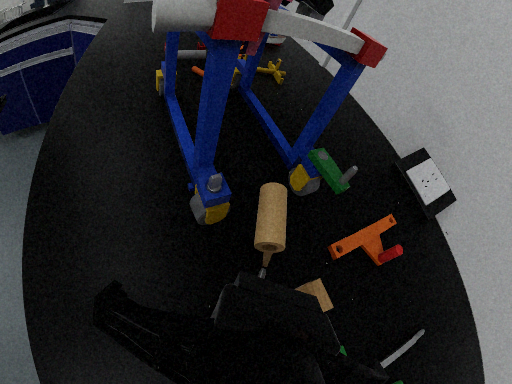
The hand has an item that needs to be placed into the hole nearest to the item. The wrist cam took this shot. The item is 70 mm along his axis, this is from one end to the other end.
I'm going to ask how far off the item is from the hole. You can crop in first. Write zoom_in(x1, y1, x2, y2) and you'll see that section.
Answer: zoom_in(230, 200, 330, 300)
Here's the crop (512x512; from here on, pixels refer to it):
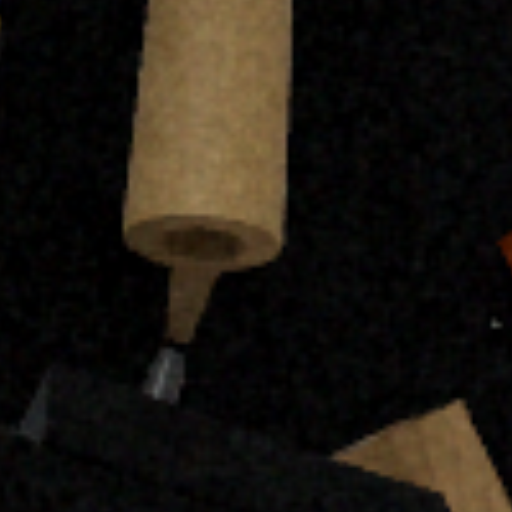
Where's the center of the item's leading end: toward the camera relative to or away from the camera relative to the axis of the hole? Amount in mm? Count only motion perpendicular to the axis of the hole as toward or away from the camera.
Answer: Unclear from this view: probably between 2.0 mm away and 13.0 mm away. A closer look or another angle would help.
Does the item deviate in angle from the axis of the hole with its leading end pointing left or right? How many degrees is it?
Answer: 12° right
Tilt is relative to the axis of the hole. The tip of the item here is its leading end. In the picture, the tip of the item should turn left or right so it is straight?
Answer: left
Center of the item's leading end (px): (172, 352)
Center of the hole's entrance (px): (201, 244)
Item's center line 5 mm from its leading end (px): (163, 379)
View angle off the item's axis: 73°
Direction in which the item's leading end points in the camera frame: [0.30, -0.76, 0.57]
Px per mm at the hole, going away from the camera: 2.0
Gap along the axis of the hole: 18.0 mm
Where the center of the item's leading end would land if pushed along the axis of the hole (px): (181, 254)
